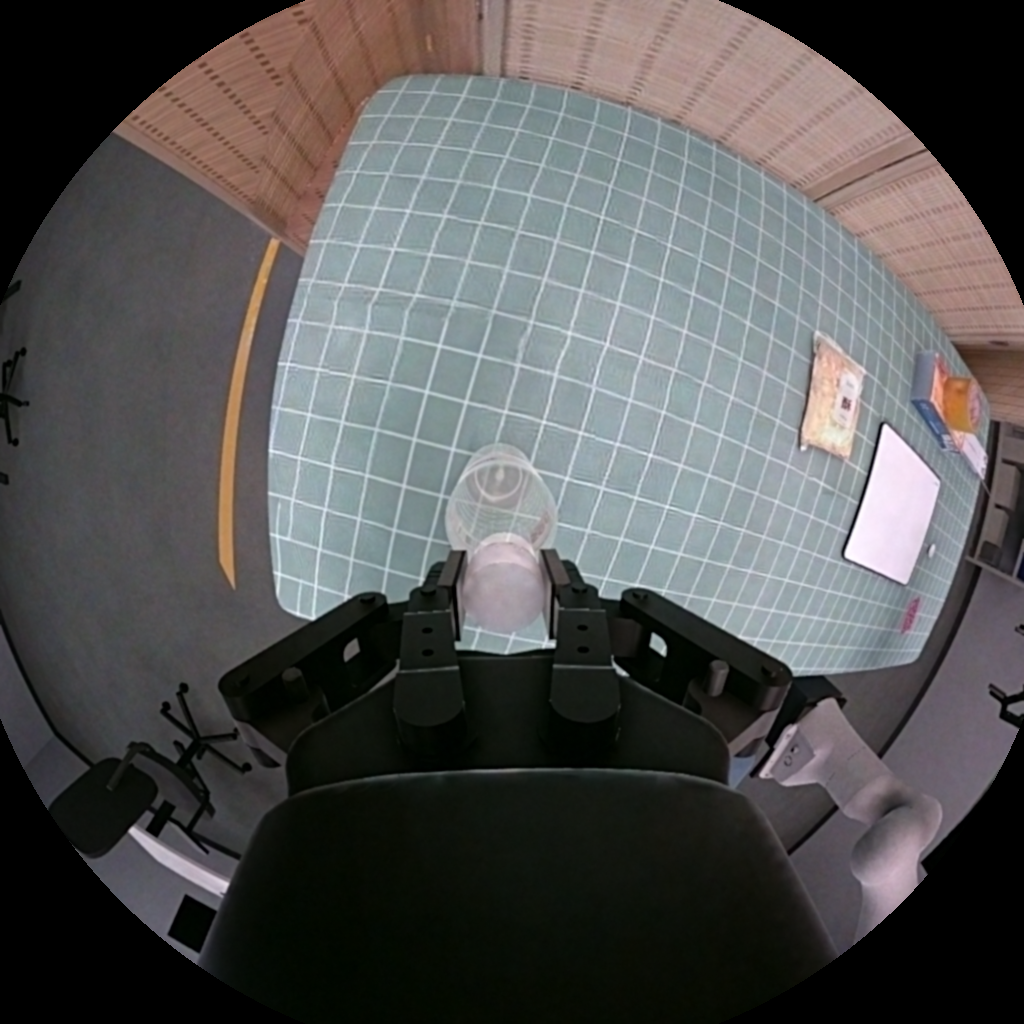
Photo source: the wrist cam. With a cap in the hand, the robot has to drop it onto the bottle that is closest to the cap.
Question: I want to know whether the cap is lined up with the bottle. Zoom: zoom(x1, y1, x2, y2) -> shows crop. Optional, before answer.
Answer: zoom(420, 480, 580, 640)
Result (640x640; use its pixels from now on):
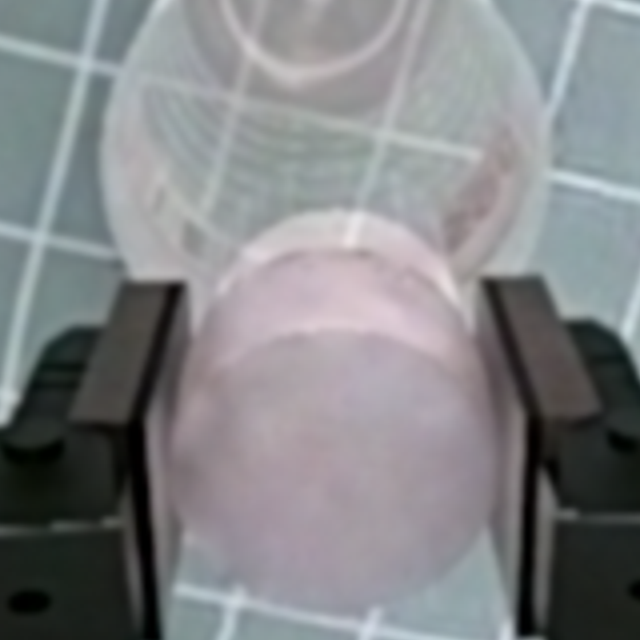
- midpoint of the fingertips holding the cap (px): (334, 388)
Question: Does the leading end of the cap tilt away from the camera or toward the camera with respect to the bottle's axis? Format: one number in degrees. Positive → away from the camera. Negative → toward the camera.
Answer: 0
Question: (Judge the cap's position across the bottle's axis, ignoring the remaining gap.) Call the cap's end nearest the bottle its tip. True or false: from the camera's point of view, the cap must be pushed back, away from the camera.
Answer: False
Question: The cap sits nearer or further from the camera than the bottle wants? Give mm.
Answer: Further, 4.9 mm.
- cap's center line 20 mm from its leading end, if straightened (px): (338, 474)
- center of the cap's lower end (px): (333, 384)
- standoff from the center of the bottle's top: 3.7 mm
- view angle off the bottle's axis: 23°
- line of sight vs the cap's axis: 25°
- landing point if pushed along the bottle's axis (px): (332, 369)
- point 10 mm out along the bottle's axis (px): (339, 365)
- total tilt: 1°
